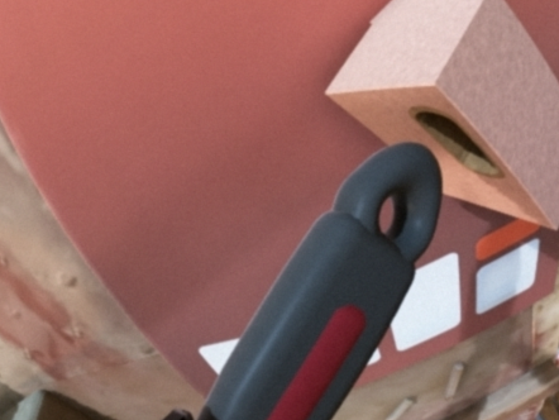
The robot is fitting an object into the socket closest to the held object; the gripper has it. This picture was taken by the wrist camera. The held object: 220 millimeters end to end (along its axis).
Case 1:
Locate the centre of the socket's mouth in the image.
(458, 144)

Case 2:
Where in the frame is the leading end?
(423, 148)

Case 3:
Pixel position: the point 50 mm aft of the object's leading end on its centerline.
(324, 323)

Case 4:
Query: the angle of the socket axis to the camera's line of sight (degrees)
70.1°

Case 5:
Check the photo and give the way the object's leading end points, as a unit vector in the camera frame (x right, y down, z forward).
[0.51, -0.84, 0.20]

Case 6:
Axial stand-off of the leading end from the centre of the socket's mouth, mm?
6 mm

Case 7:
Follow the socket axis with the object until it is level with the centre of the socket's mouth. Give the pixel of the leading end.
(434, 129)

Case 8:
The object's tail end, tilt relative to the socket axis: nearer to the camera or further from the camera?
Nearer

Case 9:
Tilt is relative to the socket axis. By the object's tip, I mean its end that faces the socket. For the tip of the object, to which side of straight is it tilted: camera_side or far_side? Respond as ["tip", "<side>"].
["tip", "far_side"]
